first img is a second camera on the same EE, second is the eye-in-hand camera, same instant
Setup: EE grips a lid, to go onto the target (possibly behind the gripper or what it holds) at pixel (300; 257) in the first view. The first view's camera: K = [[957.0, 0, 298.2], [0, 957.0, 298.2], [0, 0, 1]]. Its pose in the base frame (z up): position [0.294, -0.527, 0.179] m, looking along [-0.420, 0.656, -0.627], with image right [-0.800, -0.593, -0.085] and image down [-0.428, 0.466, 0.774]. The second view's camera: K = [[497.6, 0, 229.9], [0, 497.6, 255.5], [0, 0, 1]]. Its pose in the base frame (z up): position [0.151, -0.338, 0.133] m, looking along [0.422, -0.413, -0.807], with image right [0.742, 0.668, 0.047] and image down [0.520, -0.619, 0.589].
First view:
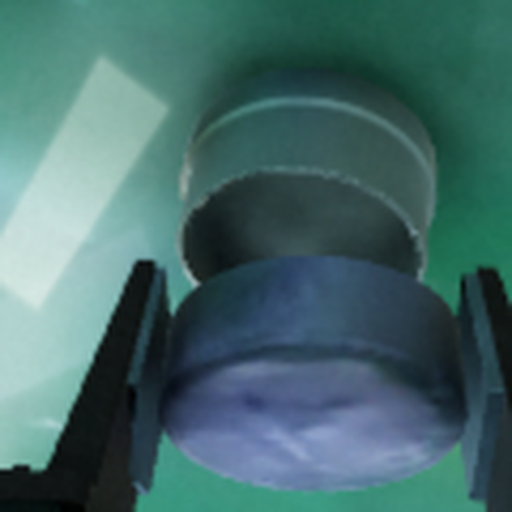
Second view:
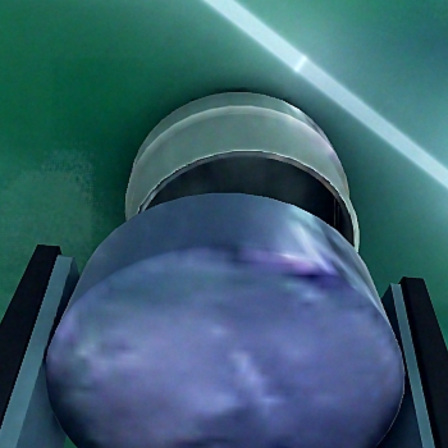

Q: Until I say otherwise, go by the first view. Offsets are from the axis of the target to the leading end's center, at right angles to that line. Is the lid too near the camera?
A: Yes
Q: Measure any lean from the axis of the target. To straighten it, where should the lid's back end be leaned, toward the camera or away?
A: It should be leaned toward the camera.
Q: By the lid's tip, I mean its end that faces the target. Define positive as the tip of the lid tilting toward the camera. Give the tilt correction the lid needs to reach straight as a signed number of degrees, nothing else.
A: -3.2
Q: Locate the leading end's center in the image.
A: [314, 345]
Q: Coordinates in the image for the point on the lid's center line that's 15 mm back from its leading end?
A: [312, 407]
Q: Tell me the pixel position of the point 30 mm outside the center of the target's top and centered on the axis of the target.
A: [288, 363]
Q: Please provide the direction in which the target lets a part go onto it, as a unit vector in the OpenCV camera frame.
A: [0.09, -0.77, 0.63]
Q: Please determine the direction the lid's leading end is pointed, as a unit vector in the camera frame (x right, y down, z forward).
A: [0.03, -0.81, 0.58]
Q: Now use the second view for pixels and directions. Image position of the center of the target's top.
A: [242, 255]
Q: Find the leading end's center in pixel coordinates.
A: [226, 329]
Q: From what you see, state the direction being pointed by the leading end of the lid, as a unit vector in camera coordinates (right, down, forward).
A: [0.01, -0.54, 0.84]
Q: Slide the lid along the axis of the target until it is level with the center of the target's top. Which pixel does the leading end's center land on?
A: [222, 256]
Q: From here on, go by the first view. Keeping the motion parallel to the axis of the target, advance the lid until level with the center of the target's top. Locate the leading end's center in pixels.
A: [322, 256]
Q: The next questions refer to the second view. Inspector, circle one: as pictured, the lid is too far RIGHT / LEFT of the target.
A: Left
